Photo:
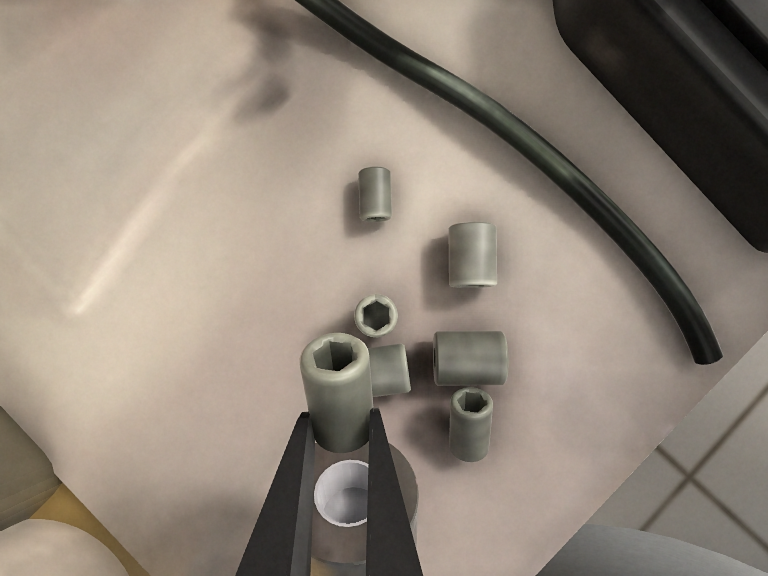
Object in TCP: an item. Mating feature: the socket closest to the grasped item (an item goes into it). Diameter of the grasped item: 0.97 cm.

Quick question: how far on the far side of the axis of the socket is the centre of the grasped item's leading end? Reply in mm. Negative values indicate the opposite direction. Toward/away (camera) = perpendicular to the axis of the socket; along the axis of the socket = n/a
-2.3
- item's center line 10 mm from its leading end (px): [338, 386]
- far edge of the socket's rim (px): [345, 462]
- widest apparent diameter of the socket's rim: 65 px
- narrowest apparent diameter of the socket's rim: 60 px
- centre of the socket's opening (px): [349, 491]
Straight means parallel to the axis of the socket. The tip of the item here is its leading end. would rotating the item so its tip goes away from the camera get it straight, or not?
yes
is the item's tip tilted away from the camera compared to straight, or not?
no
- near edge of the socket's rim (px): [353, 523]
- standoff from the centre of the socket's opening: 24.2 mm
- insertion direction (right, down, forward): [0.02, 0.74, 0.67]
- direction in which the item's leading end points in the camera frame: [0.04, 0.80, 0.60]
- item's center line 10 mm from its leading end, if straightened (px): [339, 390]
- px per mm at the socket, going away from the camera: 4.9
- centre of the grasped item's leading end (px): [344, 429]
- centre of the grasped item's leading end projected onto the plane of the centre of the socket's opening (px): [353, 502]
